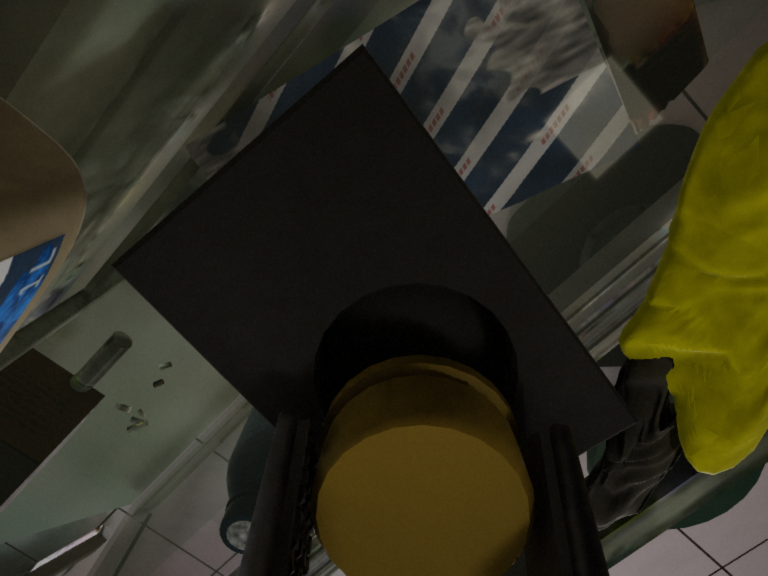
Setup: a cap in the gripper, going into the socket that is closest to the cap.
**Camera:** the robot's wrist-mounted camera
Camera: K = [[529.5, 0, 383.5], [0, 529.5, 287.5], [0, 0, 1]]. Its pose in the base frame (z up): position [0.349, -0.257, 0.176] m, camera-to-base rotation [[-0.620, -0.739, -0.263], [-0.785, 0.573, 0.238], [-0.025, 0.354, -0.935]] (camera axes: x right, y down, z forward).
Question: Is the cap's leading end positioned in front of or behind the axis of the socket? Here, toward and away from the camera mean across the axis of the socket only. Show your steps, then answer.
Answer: Leading end at (419, 445), socket at (415, 378)
Gap along the axis ≈ 5.3 mm
Pushed straight in, it lands at (418, 431)
Its miss has a component of 52.8 px away from the viewer
Scale that way ≈ 3.61 px/mm
Offset = 52.8 / 3.61 = 14.6 mm
So: behind
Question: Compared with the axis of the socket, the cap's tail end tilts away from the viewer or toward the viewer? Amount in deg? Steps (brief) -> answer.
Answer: If it were straight, the cap would be seen about 37° from end-on
It's seen about 33° from end-on
Its tail end leans 37 - 33 = 4° toward the viewer, so its leading end points away from the viewer
So: toward, 4°
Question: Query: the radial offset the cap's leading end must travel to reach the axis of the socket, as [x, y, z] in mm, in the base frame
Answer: [12.1, -8.2, 0.0]
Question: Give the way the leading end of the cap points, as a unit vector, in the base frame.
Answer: [-0.07, 0.03, -1.00]
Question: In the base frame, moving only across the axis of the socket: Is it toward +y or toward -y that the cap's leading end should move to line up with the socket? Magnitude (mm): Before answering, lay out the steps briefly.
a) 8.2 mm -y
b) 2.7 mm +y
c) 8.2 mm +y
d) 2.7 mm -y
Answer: Move to the right ≈ 0.0 mm, along [-0.56, -0.83, 0.00]
Move away from the viewer ≈ -14.6 mm, along [-0.83, 0.56, 0.00]
y: 0.0 × -0.83 + -14.6 × 0.56 = -8.2 mm
So: a
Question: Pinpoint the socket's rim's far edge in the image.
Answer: (420, 462)
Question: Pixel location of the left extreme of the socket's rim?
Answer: (313, 384)
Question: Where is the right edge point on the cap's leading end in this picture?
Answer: (518, 441)
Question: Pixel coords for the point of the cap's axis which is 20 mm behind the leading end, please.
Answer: (421, 502)
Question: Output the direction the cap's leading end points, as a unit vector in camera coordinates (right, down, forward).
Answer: [0.04, -0.28, 0.96]
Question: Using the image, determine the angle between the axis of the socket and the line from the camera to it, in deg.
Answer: 31°
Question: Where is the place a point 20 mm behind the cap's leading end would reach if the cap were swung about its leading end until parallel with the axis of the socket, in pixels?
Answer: (423, 509)
